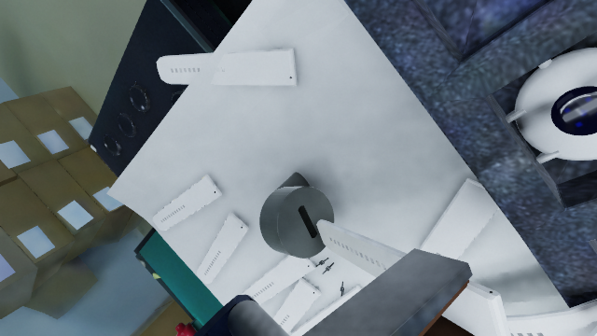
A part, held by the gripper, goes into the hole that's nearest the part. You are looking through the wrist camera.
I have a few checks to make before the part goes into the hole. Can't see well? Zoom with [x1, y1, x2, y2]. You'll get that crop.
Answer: [250, 150, 420, 320]
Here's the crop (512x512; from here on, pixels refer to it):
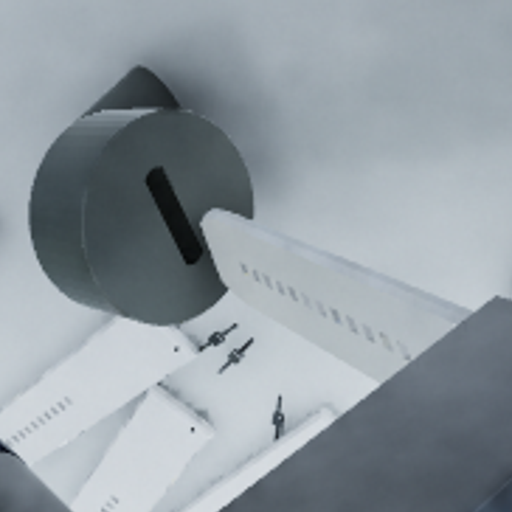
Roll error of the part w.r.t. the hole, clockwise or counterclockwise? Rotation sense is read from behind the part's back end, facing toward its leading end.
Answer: Clockwise
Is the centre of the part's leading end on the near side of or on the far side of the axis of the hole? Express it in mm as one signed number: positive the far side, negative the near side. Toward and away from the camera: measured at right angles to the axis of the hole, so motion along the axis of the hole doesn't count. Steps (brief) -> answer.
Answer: Leading end at (212, 245), hole at (174, 216)
Gap along the axis ≈ 1.8 mm
Pushed straight in, it lands at (207, 244)
Its miss has a component of 36.5 px to the far side
Scale that way ≈ 3.82 px/mm
Offset = 36.5 / 3.82 = 9.6 mm
Answer: 9.6
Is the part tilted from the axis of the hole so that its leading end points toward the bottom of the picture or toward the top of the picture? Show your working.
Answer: Leading end at (212, 245)
50 mm back along its center line: (350, 316)
If it were straight, that would be at (401, 276)
The difference has a component of 45.7 px toward the bottom of the picture
At about 6.24 px/mm, that's 45.7 / 6.24 = 7.3 mm
Its back end leans asin(7.3 / 50) = 8° that way, so its leading end points toward the top of the picture
Answer: Up
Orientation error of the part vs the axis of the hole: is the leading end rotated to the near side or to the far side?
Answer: Far side
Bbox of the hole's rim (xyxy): [142, 162, 205, 269]
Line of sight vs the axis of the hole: 37 deg
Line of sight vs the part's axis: 30 deg
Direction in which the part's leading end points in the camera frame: [-0.38, -0.05, 0.92]
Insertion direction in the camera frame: [-0.57, 0.05, 0.82]
